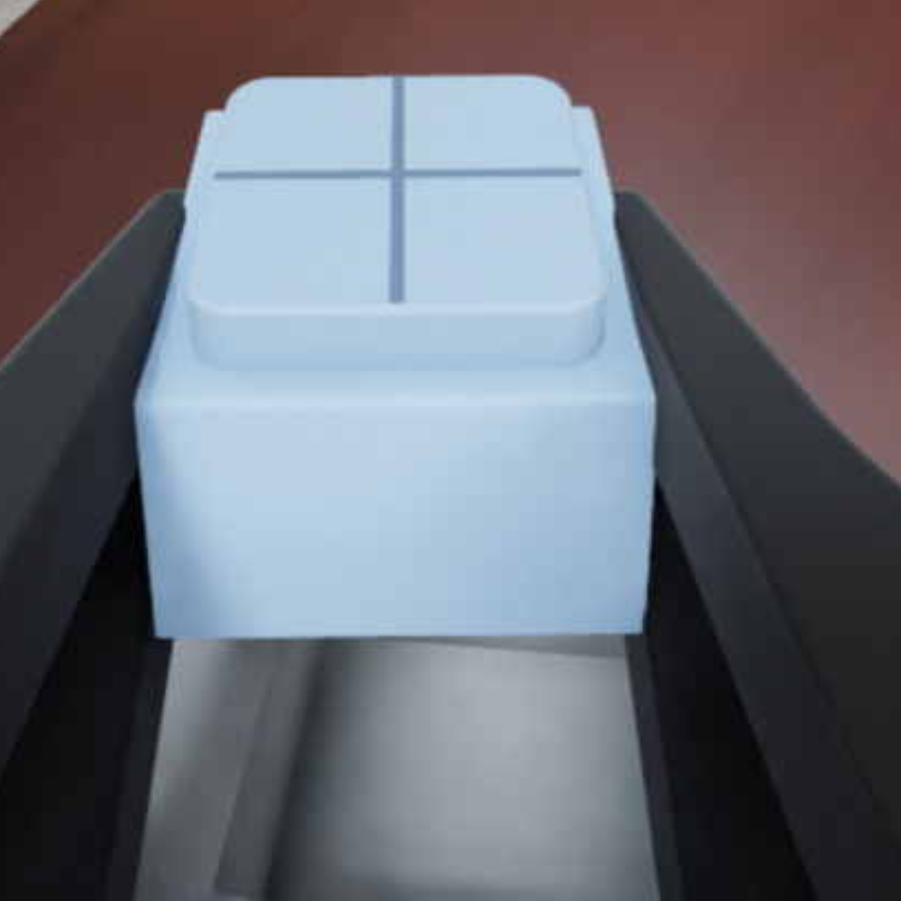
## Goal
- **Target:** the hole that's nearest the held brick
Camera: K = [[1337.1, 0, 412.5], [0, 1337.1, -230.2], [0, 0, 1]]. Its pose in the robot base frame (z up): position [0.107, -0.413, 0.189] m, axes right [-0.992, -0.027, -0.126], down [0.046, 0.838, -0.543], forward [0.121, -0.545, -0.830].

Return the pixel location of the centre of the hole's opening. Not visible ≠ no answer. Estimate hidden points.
(454, 701)
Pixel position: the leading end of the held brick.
(400, 442)
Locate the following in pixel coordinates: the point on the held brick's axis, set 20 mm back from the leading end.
(398, 222)
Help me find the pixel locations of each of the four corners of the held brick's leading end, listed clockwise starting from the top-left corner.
(218, 299), (584, 296), (646, 635), (153, 640)
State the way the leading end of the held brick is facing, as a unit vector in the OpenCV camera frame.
[0.01, 0.95, 0.32]
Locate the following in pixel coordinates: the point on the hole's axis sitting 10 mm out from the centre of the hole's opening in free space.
(445, 612)
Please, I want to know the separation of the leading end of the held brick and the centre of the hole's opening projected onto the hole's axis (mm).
30 mm
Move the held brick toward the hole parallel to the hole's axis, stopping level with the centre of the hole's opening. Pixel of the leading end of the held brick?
(431, 726)
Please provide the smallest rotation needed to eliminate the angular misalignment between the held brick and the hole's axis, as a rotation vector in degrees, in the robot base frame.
[0, 3, 3]
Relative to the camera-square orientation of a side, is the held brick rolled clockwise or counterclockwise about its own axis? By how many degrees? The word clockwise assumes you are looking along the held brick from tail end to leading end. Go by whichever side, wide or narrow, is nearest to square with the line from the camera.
Clockwise, 1°
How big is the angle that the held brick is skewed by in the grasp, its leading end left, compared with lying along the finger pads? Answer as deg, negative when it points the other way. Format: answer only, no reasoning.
0
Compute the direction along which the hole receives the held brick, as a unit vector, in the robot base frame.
[0.00, 0.62, -0.78]
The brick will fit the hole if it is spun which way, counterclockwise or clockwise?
clockwise
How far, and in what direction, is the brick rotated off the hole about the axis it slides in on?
9 degrees counterclockwise
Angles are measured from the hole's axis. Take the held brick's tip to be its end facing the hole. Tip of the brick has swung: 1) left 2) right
1
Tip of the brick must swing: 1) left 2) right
2
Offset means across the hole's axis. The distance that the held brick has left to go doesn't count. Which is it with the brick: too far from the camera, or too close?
Too close to the camera, 2 mm.
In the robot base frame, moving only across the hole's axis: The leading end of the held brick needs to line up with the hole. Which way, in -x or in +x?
-x
